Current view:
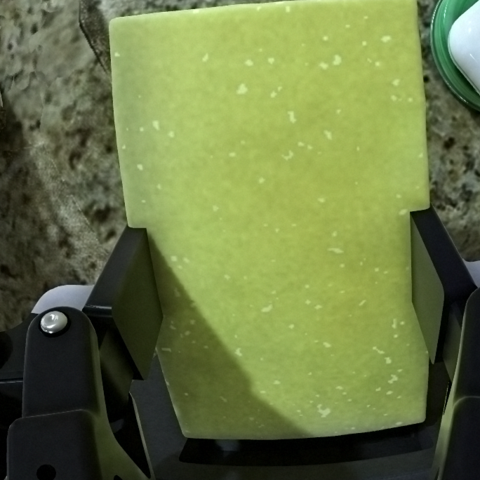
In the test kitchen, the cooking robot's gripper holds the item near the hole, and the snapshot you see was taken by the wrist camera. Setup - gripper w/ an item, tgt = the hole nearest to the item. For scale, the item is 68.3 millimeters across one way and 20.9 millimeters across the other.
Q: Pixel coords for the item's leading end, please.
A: x=303, y=417
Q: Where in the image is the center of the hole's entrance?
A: x=304, y=441
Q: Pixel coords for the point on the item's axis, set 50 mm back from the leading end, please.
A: x=284, y=275
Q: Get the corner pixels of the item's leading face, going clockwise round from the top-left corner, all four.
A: x=196, y=397, x=410, y=382, x=426, y=424, x=183, y=440
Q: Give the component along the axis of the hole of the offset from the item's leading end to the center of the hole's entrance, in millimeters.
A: 9.3 mm
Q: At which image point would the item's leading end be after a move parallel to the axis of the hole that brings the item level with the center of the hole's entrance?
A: x=306, y=440
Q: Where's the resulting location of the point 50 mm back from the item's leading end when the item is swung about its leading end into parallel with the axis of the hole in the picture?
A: x=285, y=263
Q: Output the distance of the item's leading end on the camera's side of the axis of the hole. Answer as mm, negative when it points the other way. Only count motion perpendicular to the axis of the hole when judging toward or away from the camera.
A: -0.3
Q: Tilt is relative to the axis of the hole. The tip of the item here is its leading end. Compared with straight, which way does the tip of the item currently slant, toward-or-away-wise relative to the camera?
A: Away from the camera
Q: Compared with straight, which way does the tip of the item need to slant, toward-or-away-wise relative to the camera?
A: Toward the camera
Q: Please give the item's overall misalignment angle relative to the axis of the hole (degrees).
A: 11 degrees
